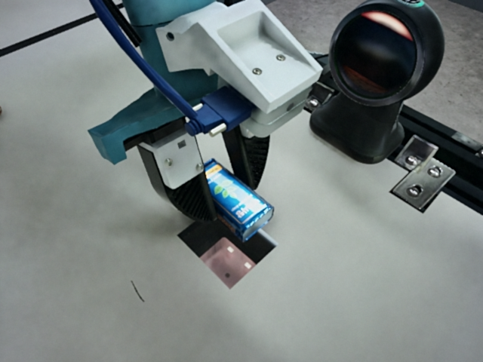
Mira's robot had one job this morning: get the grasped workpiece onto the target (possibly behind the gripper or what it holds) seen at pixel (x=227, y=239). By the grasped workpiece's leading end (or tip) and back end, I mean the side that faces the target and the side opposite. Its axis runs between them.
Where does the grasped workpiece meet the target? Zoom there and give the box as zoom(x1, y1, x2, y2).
zoom(100, 100, 320, 320)
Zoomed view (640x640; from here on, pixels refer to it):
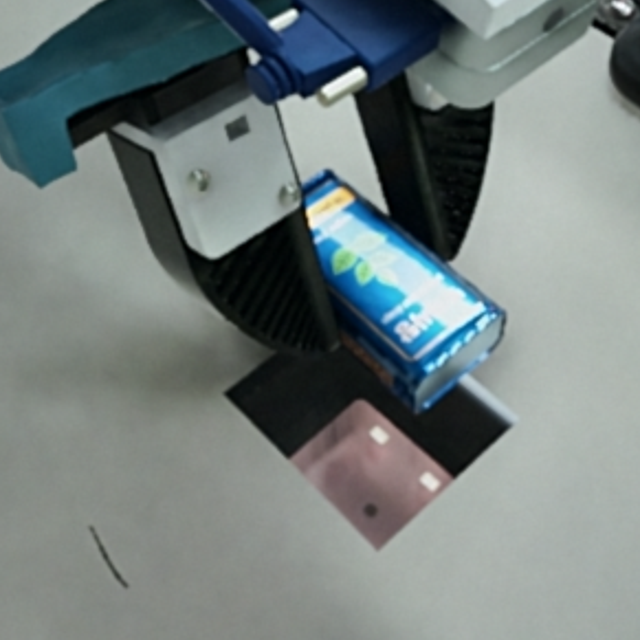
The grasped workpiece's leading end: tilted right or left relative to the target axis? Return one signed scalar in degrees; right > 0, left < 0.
0
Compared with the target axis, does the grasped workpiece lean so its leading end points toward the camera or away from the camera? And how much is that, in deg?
0°
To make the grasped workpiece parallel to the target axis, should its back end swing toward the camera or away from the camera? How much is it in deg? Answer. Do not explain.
0°
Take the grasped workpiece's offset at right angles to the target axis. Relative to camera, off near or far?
Far
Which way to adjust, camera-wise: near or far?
Near.
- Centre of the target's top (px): (370, 406)
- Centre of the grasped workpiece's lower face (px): (370, 302)
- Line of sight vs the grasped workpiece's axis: 35°
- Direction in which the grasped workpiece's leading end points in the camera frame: [-0.03, 0.62, 0.78]
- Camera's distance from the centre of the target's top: 33.0 cm
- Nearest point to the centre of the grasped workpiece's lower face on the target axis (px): (370, 385)
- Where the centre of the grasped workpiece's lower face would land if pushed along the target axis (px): (370, 325)
